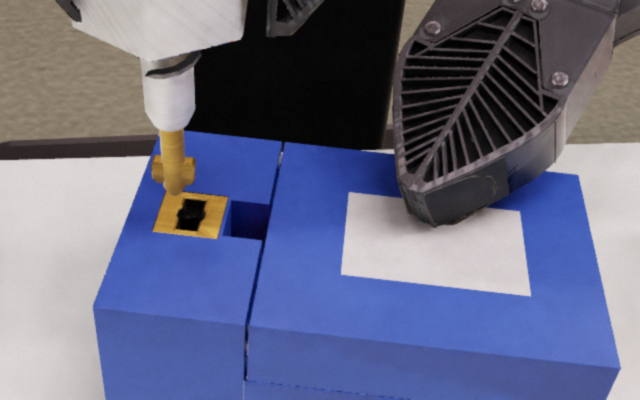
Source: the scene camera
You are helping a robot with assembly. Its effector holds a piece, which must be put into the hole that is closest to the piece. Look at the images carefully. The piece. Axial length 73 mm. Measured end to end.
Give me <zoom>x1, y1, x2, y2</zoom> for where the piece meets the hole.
<zoom>60, 30, 310, 280</zoom>
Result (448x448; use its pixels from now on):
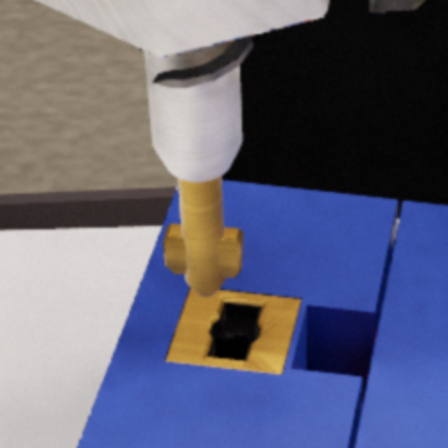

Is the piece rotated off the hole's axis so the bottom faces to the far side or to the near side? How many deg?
4.8 degrees to the far side

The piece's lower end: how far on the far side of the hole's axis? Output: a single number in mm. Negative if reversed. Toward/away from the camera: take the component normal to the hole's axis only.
-4.2

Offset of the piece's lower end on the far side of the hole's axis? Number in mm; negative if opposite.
-4.2

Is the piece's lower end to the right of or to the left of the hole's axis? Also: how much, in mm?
4.0 mm left

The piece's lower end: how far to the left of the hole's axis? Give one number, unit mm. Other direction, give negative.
4.0
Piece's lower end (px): (206, 290)
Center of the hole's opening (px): (235, 328)
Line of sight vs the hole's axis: 48.4 degrees
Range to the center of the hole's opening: 24.7 cm
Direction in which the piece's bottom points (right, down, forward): [-0.07, 0.70, 0.71]
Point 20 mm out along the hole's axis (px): (232, 226)
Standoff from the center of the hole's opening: 11.4 mm
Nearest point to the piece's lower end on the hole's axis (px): (233, 272)
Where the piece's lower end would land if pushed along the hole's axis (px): (209, 347)
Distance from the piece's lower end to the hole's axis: 5.8 mm
